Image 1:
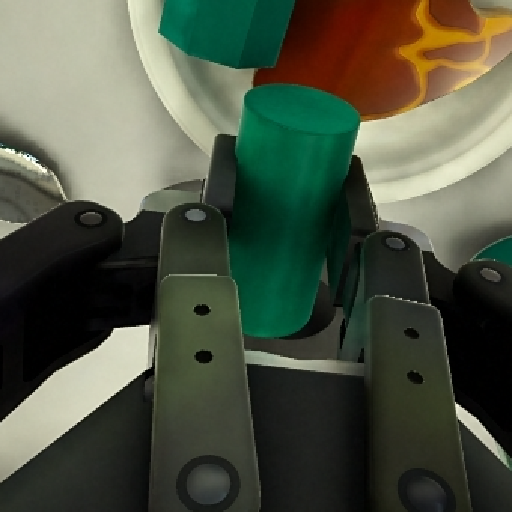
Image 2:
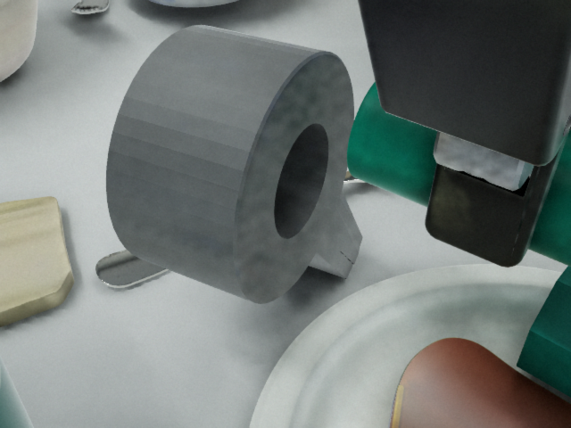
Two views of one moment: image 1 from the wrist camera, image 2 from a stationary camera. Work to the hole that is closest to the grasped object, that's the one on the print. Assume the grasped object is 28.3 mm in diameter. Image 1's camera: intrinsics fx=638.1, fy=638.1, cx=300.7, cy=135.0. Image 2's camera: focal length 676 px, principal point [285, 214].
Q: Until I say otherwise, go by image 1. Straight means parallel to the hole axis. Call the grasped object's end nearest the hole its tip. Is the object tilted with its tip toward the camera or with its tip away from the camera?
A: It's tilted 3° with its tip toward the camera.
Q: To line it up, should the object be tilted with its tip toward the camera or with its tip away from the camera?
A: Tilt it 3° with its tip away from the camera.
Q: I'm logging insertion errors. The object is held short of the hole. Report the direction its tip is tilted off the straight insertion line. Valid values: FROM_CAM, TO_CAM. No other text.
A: TO_CAM
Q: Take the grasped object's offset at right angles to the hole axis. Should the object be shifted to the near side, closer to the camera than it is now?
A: No
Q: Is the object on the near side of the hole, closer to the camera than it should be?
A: Yes
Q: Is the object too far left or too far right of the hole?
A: left
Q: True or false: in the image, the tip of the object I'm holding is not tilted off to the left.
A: False
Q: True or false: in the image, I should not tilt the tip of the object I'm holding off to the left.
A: True
